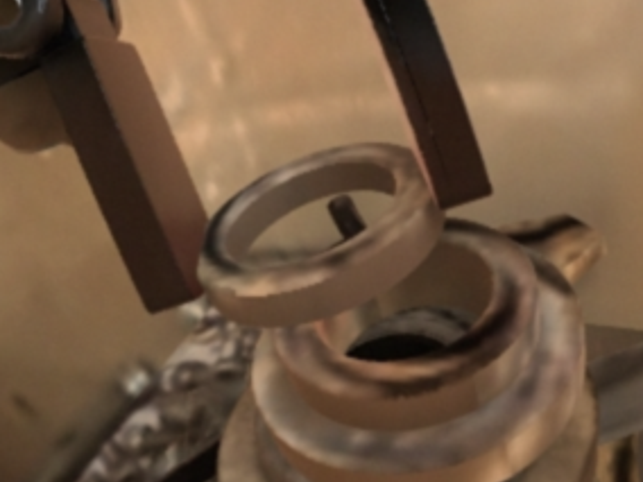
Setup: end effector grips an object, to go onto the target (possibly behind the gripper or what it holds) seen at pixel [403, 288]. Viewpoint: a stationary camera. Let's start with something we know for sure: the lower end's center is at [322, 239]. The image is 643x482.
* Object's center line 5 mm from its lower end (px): [309, 211]
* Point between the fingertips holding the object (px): [320, 247]
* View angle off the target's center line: 54.2°
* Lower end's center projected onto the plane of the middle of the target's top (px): [328, 258]
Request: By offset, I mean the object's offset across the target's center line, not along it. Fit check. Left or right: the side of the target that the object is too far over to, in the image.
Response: Left
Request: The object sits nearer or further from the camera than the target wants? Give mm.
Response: Further, 12.6 mm.
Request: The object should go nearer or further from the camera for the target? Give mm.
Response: Nearer, 12.6 mm.
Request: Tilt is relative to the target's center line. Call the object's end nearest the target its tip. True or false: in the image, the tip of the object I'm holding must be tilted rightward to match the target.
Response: False
